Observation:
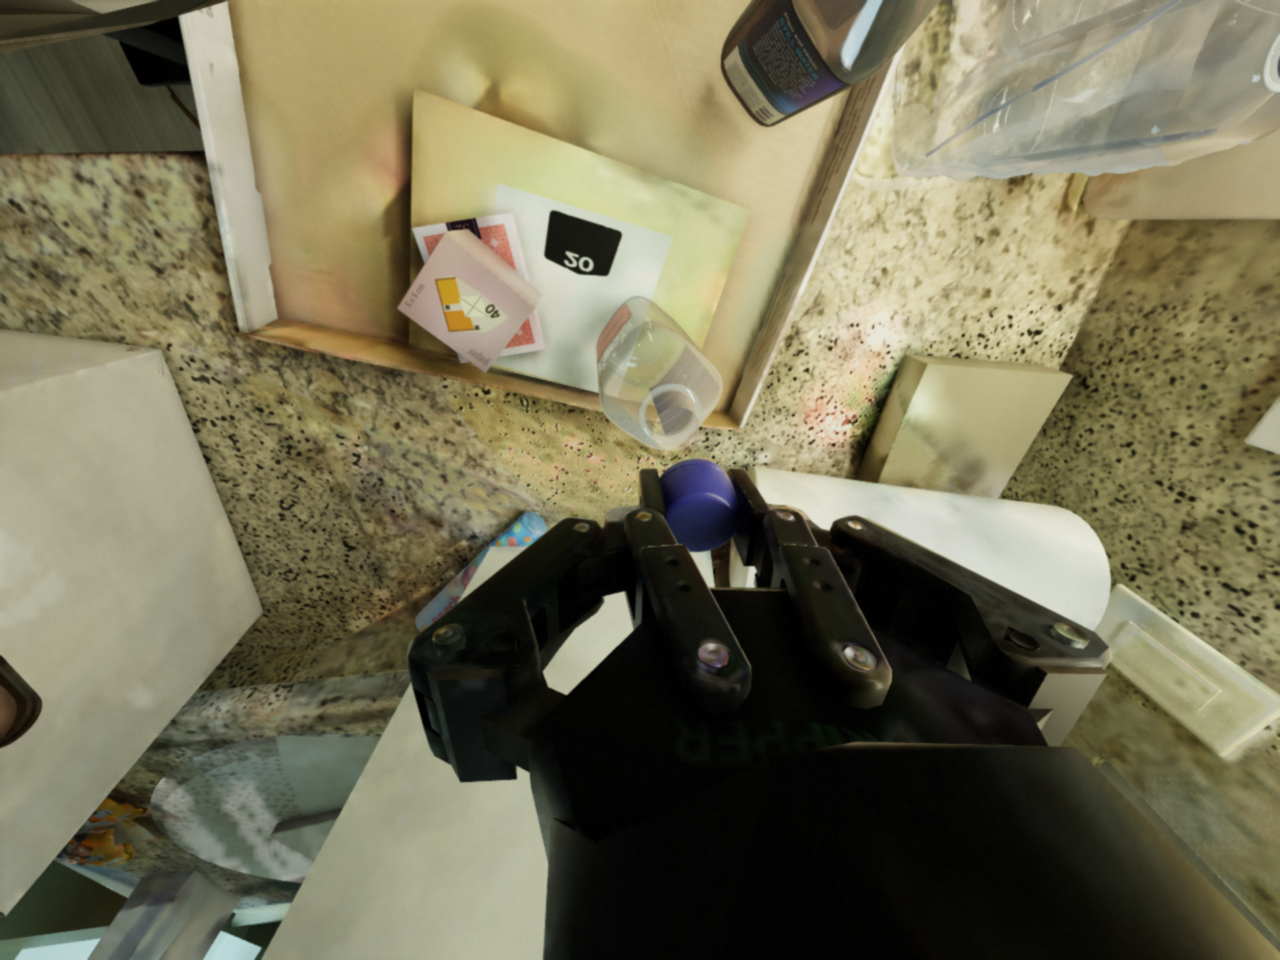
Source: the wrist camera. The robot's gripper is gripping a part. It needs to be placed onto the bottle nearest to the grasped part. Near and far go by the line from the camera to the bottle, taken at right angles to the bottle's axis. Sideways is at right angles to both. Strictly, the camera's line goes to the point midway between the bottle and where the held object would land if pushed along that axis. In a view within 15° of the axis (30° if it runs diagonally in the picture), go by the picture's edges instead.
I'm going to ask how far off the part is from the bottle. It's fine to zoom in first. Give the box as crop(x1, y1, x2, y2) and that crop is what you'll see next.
crop(560, 380, 780, 600)
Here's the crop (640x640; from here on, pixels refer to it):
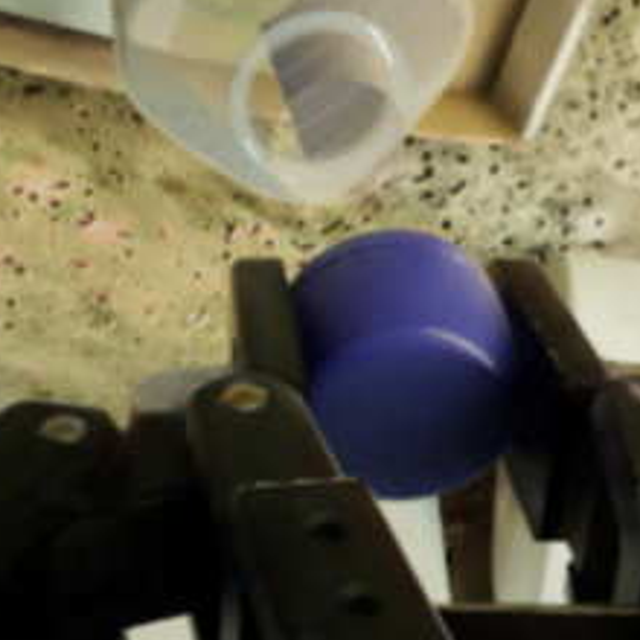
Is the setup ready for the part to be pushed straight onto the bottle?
No. Tilt the part's back end 6° to the right and 3° toward the viewer, pivoting on its leading end. Move the part 2.9 mm to the right and 2.3 mm toward the viewer. Then slide it straight on.
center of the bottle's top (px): (338, 145)
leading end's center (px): (385, 315)
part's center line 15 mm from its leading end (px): (399, 388)
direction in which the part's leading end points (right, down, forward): [-0.02, -0.60, 0.80]
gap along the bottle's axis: 47.5 mm
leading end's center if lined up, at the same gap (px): (400, 294)
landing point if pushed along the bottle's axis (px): (326, 162)
